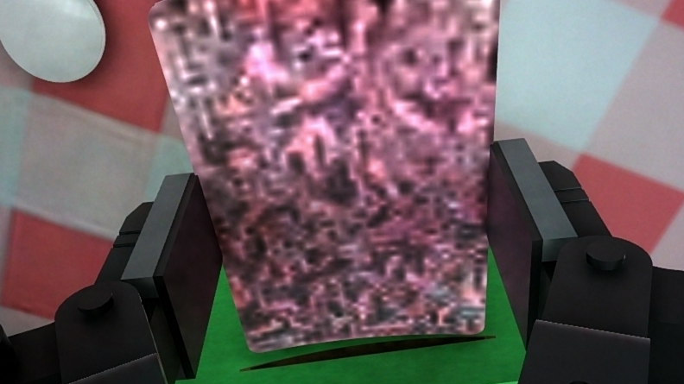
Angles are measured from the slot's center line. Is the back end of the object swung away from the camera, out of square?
No

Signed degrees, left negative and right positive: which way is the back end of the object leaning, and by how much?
+2°

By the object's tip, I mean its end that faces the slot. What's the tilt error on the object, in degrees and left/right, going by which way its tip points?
2° left
